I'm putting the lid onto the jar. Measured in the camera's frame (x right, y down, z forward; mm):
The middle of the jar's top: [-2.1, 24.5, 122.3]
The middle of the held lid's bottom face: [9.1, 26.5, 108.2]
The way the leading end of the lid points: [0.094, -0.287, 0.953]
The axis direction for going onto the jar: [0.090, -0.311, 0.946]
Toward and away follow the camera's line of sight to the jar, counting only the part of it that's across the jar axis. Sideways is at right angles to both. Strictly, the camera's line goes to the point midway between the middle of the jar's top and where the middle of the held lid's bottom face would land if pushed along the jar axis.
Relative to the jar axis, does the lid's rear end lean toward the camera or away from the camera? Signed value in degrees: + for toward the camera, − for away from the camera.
+1
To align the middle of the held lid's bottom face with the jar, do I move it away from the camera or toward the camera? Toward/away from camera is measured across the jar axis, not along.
Away
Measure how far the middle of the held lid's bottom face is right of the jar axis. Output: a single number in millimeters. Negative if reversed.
+12.1
